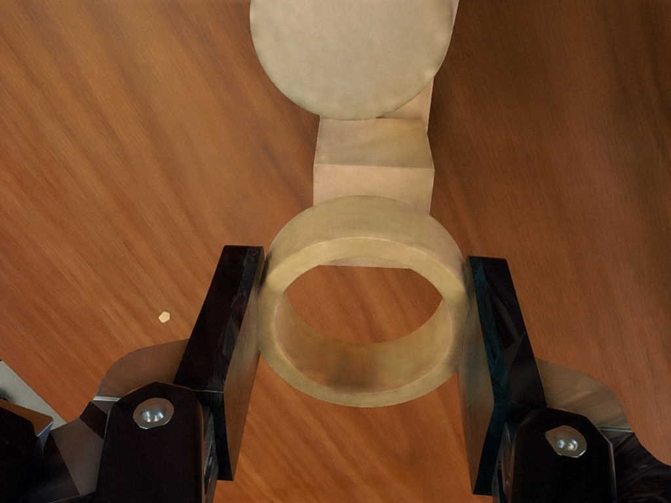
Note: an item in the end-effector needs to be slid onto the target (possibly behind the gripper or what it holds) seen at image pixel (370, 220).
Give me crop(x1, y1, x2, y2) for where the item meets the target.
crop(150, 60, 520, 430)
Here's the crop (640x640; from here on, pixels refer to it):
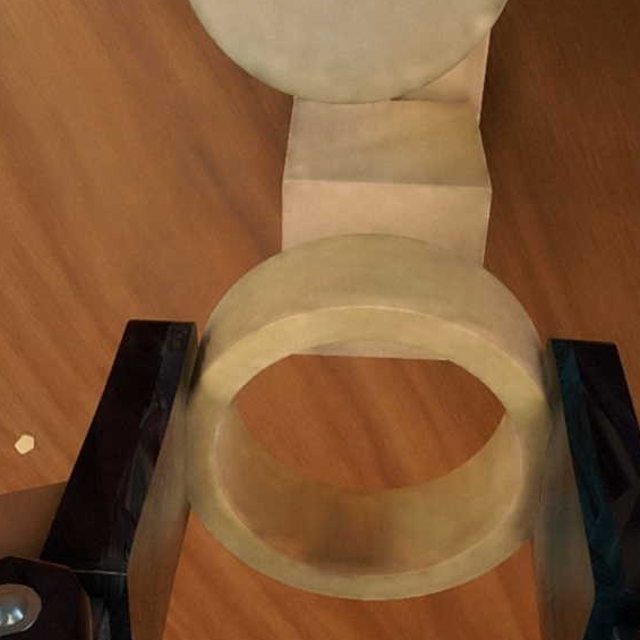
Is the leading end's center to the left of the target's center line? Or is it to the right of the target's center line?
Left
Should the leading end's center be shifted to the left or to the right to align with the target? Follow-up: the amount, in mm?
Right, 1.6 mm
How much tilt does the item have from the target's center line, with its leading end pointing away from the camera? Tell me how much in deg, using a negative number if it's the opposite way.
0
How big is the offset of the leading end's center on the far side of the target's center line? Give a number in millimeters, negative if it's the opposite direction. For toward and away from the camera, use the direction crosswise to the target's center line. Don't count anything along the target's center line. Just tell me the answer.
-3.1
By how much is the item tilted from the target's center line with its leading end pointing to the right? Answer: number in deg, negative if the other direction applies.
1
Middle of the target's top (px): [381, 276]
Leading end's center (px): [369, 382]
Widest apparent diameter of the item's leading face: 348 px
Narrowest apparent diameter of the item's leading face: 279 px
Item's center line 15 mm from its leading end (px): [366, 468]
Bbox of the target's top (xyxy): [280, 181, 494, 363]
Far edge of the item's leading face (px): [371, 510]
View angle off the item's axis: 37°
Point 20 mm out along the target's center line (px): [383, 360]
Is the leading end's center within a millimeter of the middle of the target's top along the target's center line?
No
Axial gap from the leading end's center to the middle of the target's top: 28.8 mm
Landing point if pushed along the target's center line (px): [369, 257]
